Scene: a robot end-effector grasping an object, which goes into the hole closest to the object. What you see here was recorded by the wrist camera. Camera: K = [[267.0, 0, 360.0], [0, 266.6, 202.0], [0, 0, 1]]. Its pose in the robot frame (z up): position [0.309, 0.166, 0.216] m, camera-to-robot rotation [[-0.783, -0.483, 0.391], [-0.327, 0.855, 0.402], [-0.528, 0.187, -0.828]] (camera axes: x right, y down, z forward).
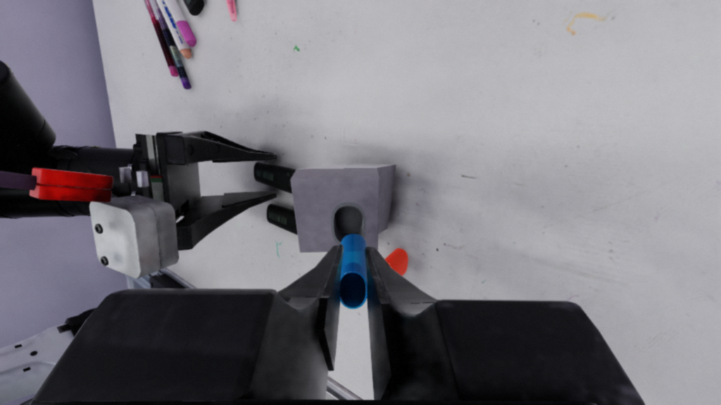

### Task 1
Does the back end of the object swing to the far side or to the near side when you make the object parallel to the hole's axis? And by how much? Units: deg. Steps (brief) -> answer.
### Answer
If it were straight, the object would be seen about 36° from end-on
It's seen about 38° from end-on
Its back end leans 38 - 36 = 2° to the far side, so its leading end points to the near side
Answer: Near side, 2°
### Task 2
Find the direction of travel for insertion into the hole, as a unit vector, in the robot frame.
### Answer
[0.58, 0.00, -0.81]
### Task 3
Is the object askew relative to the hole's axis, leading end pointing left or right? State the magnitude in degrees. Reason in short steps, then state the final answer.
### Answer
Leading end at (353, 252)
30 mm back along its center line: (352, 289)
If it were straight, that would be at (353, 288)
The difference has a component of 1.0 px left
At about 1.99 px/mm, that's 1.0 / 1.99 = 0.5 mm
Its back end leans asin(0.5 / 30) = 1° that way, so its leading end points right
Answer: Right, 1°
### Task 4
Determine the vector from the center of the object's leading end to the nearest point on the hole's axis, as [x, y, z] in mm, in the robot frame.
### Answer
[1.4, 6.4, 1.0]
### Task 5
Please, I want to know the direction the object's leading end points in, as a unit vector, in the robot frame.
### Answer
[0.58, -0.04, -0.82]
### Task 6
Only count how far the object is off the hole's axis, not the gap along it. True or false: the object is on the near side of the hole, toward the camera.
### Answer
True
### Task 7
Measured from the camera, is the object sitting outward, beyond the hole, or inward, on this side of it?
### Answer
Inward
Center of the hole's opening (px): (348, 225)
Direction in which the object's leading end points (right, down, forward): [-0.01, -0.47, 0.88]
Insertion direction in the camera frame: [-0.02, -0.43, 0.90]
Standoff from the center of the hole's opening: 40.8 mm
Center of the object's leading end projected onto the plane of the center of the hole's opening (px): (353, 219)
